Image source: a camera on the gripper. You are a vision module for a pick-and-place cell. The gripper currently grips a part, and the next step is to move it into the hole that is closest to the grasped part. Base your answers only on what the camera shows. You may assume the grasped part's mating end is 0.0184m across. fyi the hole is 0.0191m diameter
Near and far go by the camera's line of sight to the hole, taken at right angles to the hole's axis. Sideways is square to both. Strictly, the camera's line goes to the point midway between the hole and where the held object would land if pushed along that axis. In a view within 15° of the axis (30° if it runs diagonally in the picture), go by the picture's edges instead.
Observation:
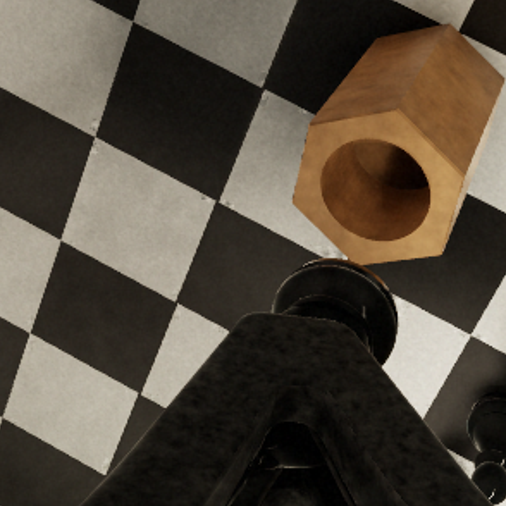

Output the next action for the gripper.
Shift the part 4.1 mm left and 4.4 mm closer to the camera. Then slide it straight in.
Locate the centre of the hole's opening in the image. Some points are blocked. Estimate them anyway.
(374, 190)
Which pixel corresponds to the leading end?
(341, 307)
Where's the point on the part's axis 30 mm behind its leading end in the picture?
(271, 449)
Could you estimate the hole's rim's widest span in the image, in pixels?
115 px
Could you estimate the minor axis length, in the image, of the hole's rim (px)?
97 px
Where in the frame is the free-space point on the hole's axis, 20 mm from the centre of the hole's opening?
(339, 252)
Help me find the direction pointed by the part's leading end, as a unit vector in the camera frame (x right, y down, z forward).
[0.26, -0.35, 0.90]
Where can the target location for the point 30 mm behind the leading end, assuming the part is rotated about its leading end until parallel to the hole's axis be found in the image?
(269, 446)
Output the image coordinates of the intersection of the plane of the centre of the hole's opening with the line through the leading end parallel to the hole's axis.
(385, 222)
